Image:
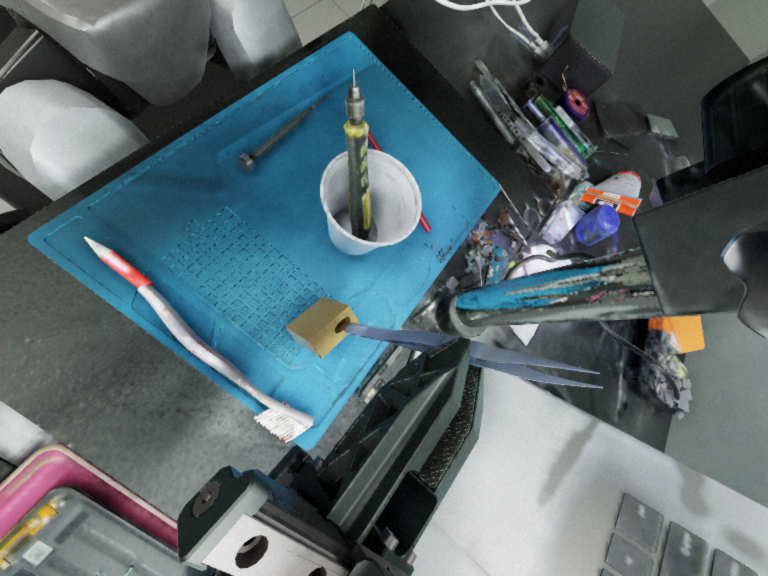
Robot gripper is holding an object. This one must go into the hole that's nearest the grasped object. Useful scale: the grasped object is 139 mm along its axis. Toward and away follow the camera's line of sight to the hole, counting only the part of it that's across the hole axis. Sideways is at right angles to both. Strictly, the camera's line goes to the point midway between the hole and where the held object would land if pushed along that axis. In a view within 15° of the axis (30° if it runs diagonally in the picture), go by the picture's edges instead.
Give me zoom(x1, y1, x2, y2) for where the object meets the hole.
zoom(310, 270, 410, 370)
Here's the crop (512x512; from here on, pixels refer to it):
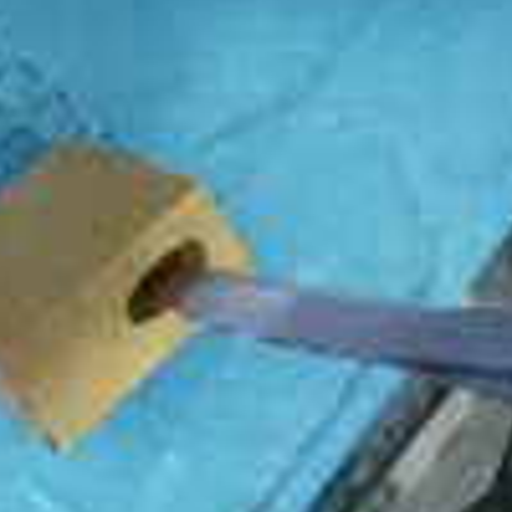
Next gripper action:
Tilt the object's rear end 6 degrees toward the bottom of the picture, pivoting on its leading end. Shift the object 2.7 mm nearer to the camera. Then guide it straight in.
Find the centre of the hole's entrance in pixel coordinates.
x=167, y=282
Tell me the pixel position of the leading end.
x=189, y=290
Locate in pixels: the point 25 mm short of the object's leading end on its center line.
x=308, y=317
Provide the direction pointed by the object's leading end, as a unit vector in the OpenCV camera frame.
[-0.67, -0.02, 0.74]
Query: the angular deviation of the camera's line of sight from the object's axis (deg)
36 degrees
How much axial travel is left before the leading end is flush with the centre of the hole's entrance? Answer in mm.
1.5 mm
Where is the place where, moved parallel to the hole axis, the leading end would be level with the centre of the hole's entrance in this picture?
x=183, y=287
